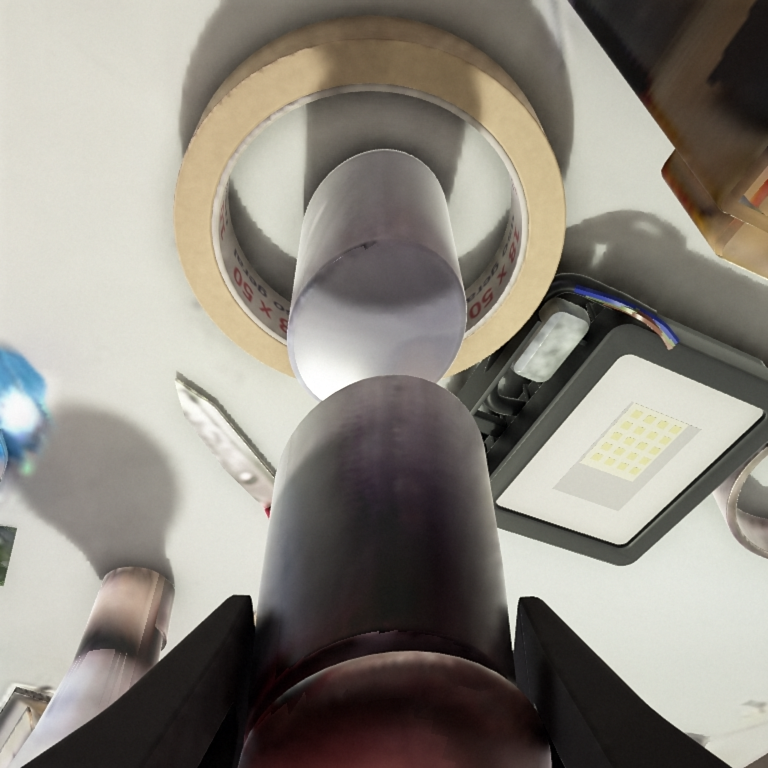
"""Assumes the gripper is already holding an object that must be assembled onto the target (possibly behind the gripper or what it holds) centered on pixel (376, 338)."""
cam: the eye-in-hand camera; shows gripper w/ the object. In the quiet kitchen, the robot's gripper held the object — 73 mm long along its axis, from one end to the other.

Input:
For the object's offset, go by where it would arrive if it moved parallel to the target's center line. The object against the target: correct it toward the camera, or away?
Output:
toward the camera
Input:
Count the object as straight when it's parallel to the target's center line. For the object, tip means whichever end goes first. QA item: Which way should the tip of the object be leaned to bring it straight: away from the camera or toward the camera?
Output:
The tip should be leaned 13° toward the camera.
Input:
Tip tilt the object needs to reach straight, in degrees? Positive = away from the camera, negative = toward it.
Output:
-13°
